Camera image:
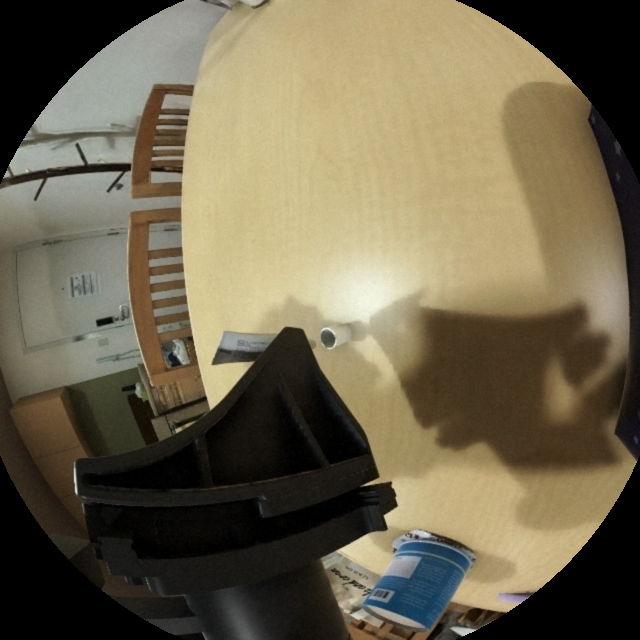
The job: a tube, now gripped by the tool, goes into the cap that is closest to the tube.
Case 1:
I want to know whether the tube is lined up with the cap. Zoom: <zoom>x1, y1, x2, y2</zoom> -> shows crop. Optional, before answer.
<zoom>280, 270, 380, 370</zoom>
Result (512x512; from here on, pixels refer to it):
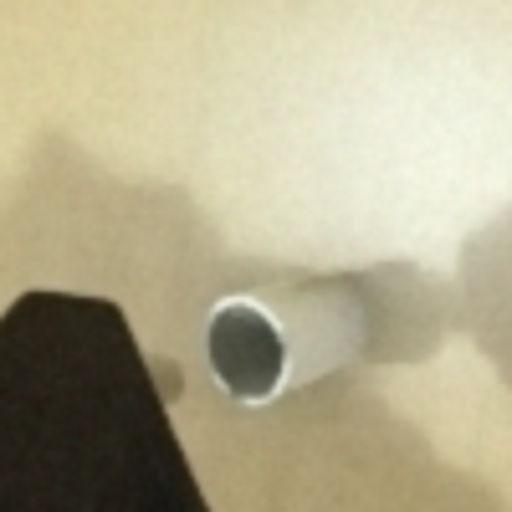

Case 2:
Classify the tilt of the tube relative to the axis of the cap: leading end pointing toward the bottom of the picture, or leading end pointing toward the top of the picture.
down

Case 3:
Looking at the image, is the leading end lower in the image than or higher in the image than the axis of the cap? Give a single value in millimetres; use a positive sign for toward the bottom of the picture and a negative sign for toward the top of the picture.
0.1

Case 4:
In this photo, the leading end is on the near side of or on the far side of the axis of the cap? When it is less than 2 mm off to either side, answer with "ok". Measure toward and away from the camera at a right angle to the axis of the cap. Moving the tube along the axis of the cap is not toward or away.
ok

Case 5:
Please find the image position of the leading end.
[167, 380]

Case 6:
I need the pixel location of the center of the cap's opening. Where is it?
[245, 351]

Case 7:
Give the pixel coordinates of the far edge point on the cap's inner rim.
[212, 363]

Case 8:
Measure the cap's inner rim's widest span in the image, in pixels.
97 px

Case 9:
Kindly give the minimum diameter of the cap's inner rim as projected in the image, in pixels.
70 px

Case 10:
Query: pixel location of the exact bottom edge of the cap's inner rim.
[261, 396]

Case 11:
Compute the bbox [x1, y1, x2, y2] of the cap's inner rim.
[208, 303, 282, 397]

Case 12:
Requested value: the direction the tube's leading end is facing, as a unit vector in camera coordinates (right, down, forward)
[0.69, 0.02, 0.72]

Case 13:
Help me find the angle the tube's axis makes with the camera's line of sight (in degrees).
45.9°

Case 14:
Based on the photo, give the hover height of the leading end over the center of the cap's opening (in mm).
14.4 mm

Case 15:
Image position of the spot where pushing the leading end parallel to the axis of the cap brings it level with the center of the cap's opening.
[243, 352]

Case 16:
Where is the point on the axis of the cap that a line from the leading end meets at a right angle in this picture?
[169, 378]
